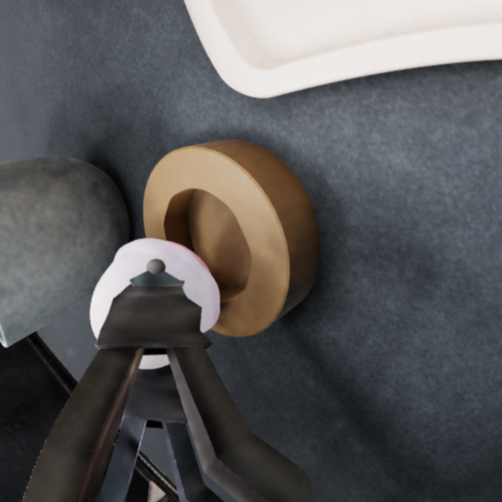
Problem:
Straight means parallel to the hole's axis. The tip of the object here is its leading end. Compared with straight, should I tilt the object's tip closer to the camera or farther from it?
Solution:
Closer to the camera.
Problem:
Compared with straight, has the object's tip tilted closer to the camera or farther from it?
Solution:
Farther from the camera.
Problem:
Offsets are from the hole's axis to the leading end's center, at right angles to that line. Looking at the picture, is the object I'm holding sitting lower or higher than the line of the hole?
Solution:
lower
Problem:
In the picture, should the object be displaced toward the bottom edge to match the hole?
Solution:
No
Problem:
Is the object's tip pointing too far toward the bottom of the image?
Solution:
No
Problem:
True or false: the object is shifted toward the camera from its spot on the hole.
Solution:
False
